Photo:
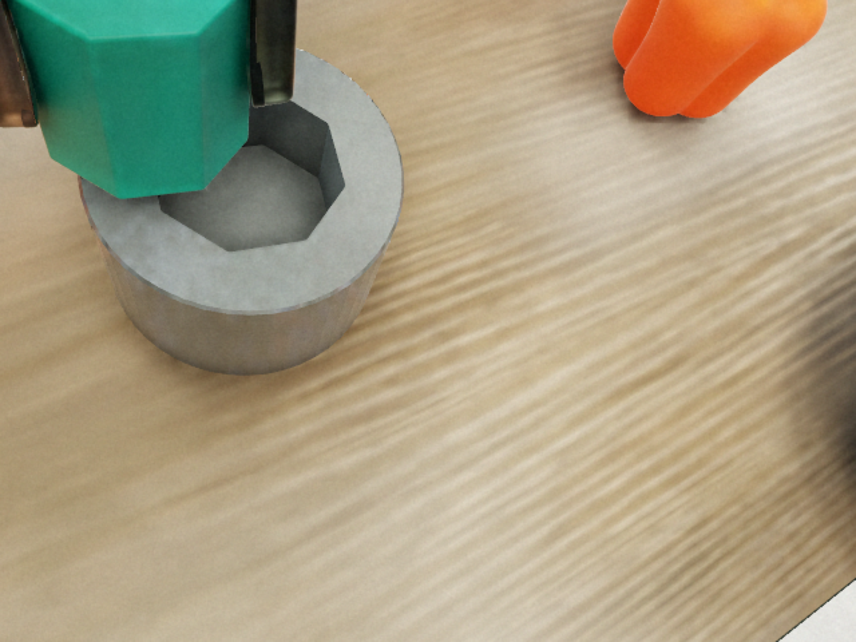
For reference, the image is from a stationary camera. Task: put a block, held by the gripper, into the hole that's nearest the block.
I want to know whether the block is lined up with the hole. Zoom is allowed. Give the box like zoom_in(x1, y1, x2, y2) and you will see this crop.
zoom_in(0, 0, 510, 510)
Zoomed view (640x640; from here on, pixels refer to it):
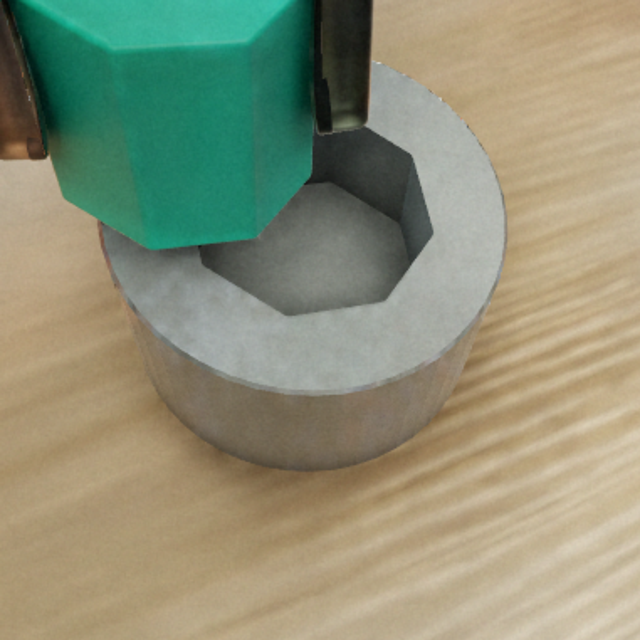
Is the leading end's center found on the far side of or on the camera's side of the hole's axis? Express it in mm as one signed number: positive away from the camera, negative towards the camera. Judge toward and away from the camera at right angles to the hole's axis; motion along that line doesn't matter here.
8
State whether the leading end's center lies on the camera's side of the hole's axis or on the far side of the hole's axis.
far side
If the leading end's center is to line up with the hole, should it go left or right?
right
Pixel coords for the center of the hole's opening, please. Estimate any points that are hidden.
[312, 207]
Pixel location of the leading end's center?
[184, 149]
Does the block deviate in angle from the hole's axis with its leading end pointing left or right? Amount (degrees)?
1° left
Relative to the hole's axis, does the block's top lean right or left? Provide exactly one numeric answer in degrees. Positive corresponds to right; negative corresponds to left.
1
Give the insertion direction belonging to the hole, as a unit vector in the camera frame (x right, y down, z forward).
[-0.23, 0.35, 0.91]
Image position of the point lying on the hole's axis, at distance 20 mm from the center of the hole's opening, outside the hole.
[314, 134]
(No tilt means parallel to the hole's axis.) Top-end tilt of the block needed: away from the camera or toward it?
The top end needs tilting 5° toward the camera.
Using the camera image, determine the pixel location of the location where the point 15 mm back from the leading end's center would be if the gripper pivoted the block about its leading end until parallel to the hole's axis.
[173, 87]
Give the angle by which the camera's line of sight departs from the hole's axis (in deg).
31
